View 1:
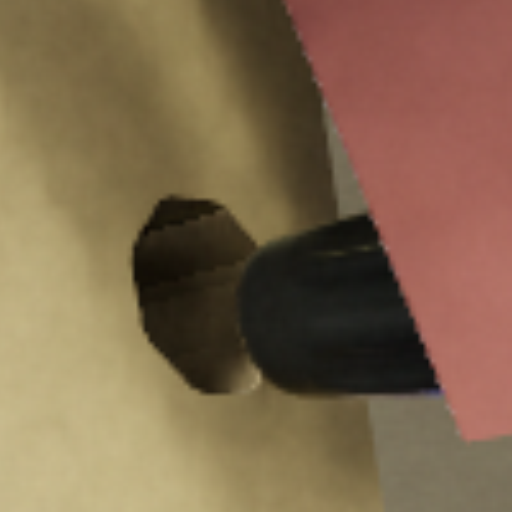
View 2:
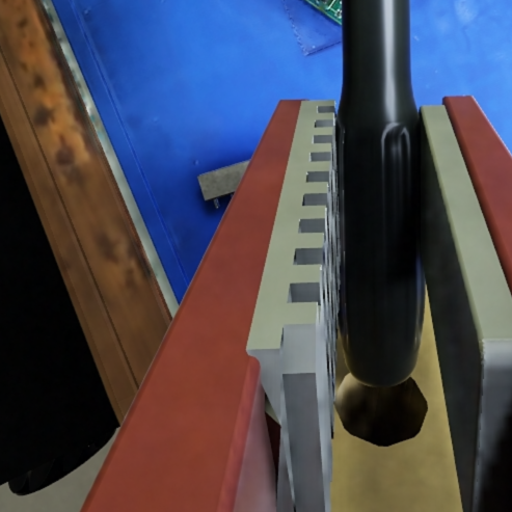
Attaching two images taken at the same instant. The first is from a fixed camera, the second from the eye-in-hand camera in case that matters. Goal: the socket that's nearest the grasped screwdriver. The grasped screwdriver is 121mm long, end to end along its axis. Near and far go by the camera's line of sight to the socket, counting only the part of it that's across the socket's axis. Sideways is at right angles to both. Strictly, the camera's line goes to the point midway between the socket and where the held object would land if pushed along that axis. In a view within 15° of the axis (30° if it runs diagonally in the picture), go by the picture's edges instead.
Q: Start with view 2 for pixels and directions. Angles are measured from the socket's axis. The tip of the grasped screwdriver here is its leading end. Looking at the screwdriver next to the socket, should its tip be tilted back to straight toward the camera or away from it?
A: Its tip should be tilted back away from the camera.

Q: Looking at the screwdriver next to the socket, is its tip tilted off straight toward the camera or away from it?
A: Its tip is tilted off toward the camera.
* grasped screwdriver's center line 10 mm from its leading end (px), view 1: (397, 305)

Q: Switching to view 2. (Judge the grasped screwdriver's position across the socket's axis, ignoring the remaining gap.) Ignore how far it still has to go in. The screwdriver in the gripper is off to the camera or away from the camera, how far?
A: Away from the camera, 2.4 mm.

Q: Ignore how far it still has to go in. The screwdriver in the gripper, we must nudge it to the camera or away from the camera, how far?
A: To the camera, 2.4 mm.
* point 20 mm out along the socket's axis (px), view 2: (400, 289)

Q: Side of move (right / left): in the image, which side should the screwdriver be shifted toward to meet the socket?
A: Right

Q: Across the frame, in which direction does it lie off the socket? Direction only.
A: left
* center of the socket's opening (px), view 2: (381, 402)
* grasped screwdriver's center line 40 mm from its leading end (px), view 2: (377, 89)
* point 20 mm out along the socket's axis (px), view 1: (440, 235)
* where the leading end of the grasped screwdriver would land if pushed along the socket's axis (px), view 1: (228, 331)
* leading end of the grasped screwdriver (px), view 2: (381, 369)

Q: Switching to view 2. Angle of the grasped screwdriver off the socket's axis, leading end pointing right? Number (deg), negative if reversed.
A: 9
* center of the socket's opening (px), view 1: (209, 297)
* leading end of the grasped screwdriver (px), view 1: (266, 322)
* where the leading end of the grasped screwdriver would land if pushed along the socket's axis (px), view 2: (378, 387)

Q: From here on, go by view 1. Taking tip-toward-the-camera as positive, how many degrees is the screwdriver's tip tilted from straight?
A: 9 degrees
